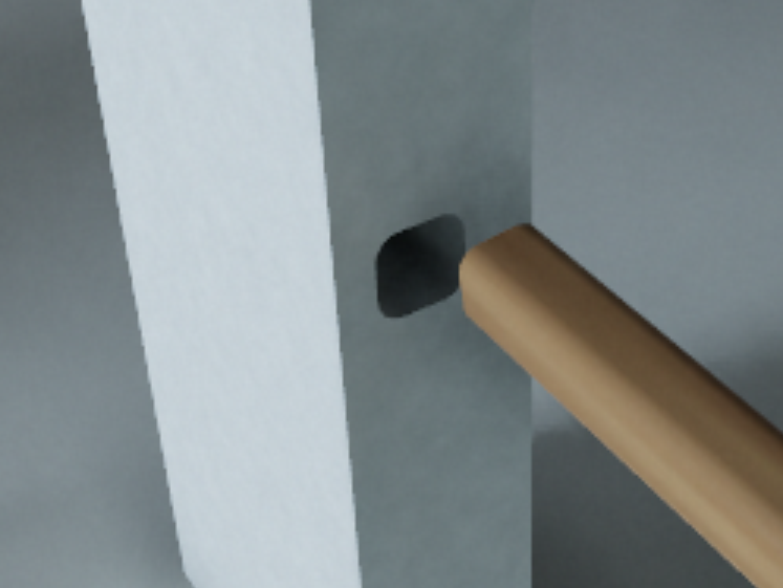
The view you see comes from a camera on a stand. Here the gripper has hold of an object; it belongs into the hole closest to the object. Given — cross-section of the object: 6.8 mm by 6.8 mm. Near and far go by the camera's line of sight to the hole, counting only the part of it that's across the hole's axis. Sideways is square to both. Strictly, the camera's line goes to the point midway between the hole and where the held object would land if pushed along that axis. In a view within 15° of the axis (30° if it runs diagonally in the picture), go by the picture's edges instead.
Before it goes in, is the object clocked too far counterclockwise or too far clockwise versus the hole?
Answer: counterclockwise
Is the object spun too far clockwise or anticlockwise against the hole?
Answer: anticlockwise
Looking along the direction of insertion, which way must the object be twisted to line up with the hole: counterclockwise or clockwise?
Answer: clockwise
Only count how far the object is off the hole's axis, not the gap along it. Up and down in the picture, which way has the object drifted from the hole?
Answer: Up
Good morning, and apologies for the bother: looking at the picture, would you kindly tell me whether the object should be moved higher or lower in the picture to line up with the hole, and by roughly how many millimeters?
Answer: Lower, by 3.6 mm
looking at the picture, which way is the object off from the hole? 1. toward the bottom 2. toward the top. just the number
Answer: 2
